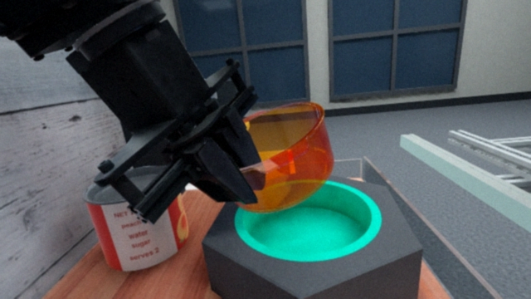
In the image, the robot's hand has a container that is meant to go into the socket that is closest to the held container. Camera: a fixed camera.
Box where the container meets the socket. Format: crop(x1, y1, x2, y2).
crop(170, 29, 440, 299)
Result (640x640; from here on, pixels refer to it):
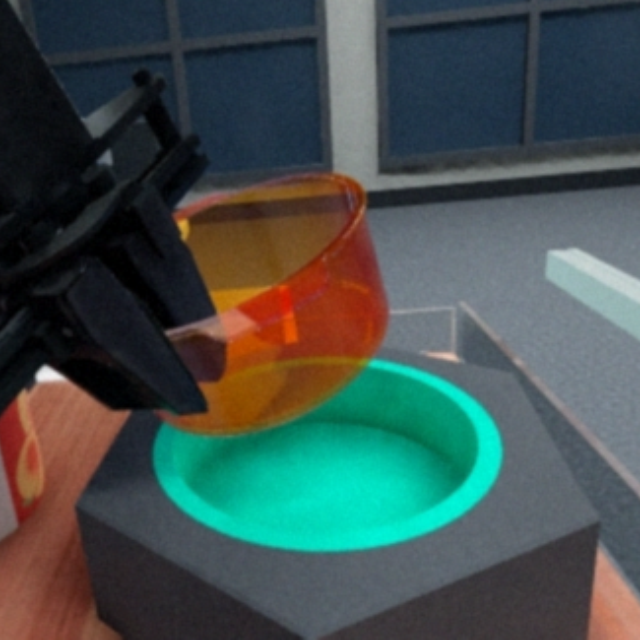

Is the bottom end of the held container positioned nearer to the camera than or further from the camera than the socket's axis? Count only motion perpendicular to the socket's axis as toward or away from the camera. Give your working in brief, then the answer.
Lower end at (268, 351), socket at (319, 429)
Gap along the axis ≈ 13.8 mm
Pushed straight in, it lands at (271, 390)
Its miss has a component of 40.9 px further from the camera
Scale that way ≈ 1.69 px/mm
Offset = 40.9 / 1.69 = 24.2 mm
Final answer: Further

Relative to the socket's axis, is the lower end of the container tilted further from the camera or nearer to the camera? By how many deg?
9° further

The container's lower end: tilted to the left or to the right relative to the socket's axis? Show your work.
Lower end at (268, 351)
30 mm back along its center line: (230, 271)
If it were straight, that would be at (260, 259)
The difference has a component of 30.5 px to the left
At about 3.38 px/mm, that's 30.5 / 3.38 = 9.0 mm
Its top leans asin(9.0 / 30) = 17° that way, so its lower end points to the right
Final answer: Right
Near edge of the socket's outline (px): (334, 533)
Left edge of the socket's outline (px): (173, 436)
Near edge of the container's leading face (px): (276, 430)
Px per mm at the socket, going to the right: 3.6
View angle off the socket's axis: 58°
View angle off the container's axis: 59°
